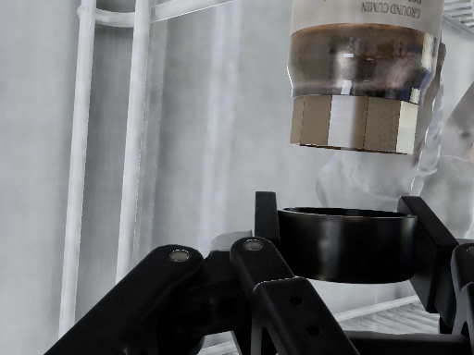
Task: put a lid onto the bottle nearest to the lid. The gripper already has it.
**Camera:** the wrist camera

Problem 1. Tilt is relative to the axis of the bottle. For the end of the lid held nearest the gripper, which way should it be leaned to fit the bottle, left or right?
left
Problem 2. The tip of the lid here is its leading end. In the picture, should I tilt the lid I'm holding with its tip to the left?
No
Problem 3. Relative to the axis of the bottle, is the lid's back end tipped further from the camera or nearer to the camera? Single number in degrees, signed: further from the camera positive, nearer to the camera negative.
-2
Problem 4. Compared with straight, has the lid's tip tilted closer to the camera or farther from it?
Farther from the camera.
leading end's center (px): (344, 211)
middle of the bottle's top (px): (350, 149)
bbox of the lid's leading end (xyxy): [276, 207, 416, 217]
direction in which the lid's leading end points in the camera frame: [0.04, -1.00, 0.00]
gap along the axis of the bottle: 20.0 mm
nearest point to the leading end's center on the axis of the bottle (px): (344, 211)
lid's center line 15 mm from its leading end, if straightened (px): (340, 257)
